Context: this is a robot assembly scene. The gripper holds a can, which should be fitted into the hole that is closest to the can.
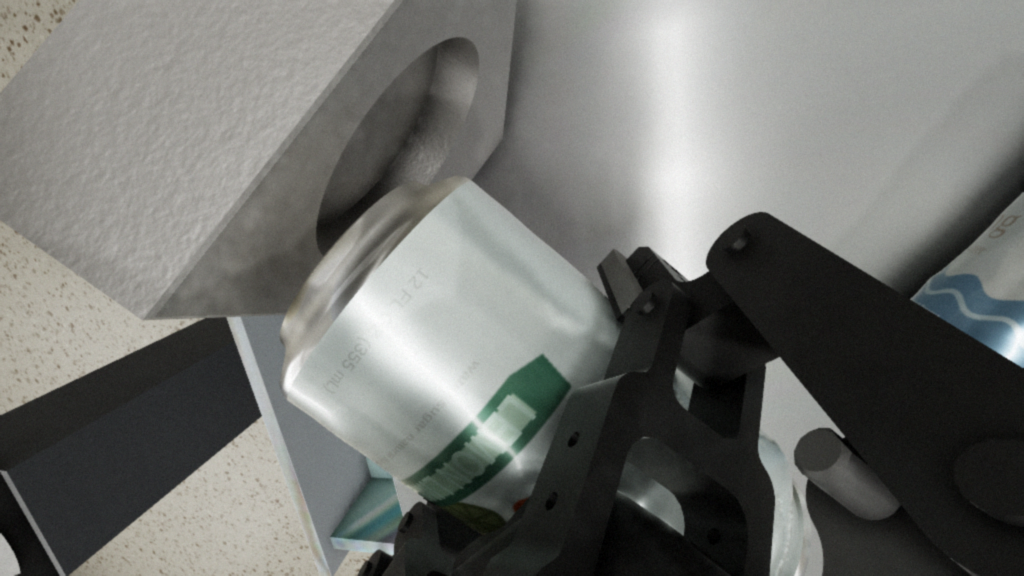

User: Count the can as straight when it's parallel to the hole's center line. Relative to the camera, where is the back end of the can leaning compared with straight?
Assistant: Away from the camera
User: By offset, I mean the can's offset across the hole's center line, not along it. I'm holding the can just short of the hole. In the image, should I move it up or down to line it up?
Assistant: up
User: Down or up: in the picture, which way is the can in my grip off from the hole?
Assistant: down
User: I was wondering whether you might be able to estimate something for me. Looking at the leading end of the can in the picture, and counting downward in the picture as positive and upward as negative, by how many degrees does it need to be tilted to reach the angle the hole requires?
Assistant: +3°
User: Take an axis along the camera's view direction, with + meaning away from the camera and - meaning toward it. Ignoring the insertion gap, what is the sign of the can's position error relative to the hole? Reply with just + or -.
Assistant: -
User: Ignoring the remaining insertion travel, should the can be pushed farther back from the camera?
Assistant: Yes.
